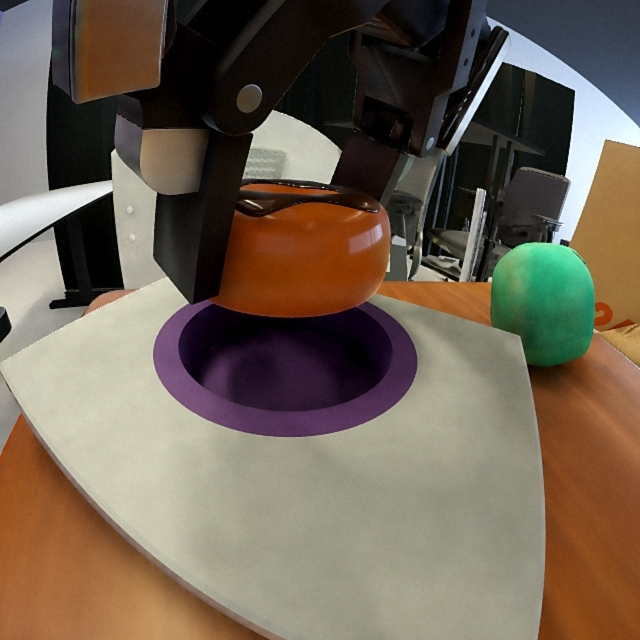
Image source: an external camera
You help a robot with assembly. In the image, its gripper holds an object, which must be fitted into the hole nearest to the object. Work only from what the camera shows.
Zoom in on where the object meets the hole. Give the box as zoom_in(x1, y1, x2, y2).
zoom_in(130, 110, 490, 470)
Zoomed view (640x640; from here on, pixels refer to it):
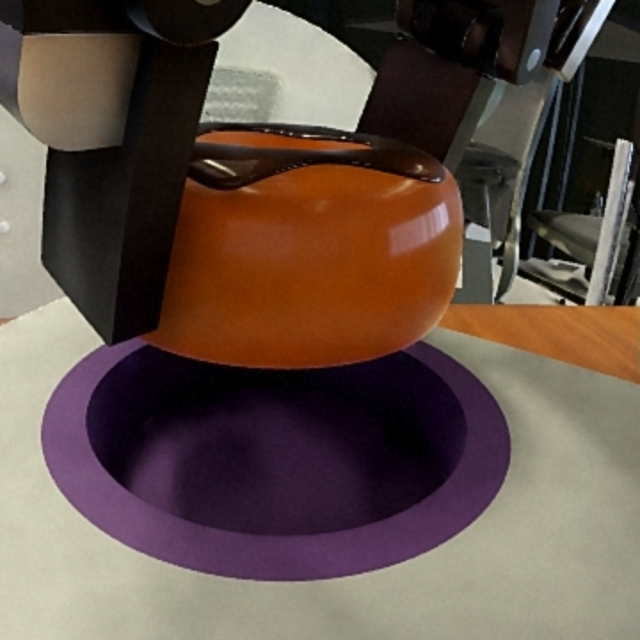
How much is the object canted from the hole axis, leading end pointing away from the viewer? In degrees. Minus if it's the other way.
0
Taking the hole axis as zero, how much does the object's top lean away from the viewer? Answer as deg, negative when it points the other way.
0
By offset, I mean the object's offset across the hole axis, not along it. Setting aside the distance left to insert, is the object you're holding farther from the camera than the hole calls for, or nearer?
Farther
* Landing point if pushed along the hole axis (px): [269, 360]
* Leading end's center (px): [272, 291]
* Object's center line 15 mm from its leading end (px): [276, 205]
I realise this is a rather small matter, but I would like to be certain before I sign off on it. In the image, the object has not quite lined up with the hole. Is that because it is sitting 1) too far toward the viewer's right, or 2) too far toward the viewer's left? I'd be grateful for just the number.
2
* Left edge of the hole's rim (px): [93, 390]
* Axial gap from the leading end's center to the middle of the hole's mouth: 13.5 mm
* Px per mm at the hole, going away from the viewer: 3.3
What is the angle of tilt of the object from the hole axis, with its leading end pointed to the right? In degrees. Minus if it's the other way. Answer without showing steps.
0
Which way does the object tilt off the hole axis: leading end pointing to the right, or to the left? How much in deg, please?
0°
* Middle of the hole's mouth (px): [277, 398]
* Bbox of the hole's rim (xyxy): [85, 320, 467, 536]
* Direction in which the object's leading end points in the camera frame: [-0.10, 0.87, 0.49]
